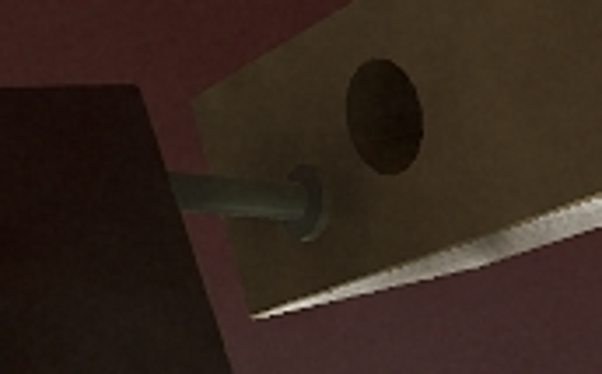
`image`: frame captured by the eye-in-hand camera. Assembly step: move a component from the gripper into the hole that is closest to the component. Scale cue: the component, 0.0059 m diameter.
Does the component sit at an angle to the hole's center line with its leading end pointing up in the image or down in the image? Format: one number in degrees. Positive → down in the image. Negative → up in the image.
+14

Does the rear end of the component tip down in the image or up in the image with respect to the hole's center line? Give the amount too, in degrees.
up, 14°

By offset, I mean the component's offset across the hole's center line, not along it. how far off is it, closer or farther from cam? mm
farther, 6 mm

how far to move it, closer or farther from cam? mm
closer, 6 mm
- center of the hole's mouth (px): (383, 117)
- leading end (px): (310, 202)
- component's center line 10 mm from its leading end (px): (199, 192)
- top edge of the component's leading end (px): (311, 164)
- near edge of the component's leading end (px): (332, 198)
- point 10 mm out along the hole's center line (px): (277, 135)
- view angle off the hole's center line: 51°
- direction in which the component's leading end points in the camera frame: [0.91, 0.07, 0.40]
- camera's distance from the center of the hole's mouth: 13.4 cm
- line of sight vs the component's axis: 57°
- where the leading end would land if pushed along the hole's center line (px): (348, 194)
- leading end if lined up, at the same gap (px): (344, 123)
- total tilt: 14°
